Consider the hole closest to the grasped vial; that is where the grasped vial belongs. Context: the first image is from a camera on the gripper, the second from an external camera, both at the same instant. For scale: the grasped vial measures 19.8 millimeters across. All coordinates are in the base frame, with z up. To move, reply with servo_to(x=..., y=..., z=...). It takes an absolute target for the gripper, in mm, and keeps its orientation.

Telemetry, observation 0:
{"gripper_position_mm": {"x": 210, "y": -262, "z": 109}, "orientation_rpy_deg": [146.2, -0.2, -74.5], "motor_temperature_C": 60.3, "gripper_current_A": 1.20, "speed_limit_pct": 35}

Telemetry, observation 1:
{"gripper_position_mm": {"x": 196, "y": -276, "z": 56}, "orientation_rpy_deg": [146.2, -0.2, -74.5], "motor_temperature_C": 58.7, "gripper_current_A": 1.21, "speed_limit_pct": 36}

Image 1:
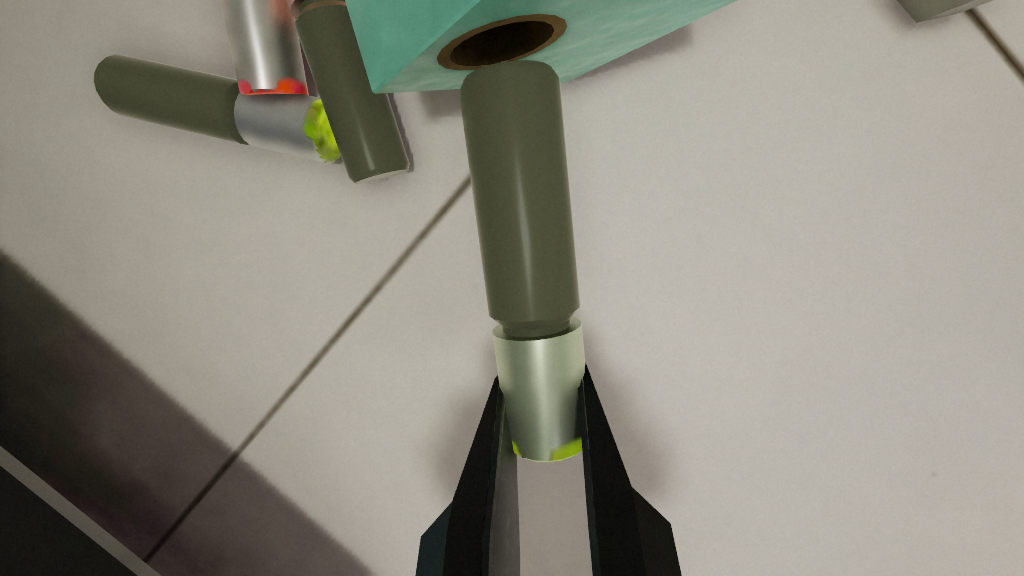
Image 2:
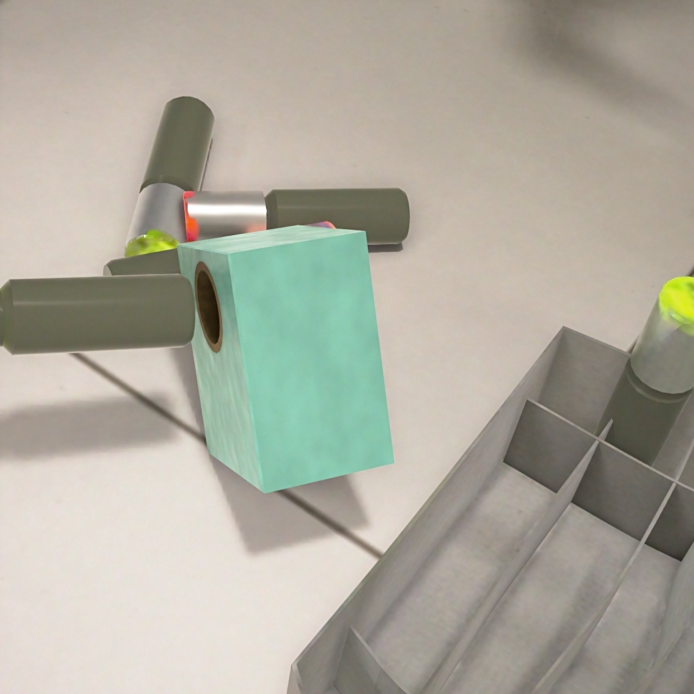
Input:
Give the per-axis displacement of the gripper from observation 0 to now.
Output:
{"x": -14, "y": -14, "z": -53}
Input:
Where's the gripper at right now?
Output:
{"x": 196, "y": -276, "z": 56}
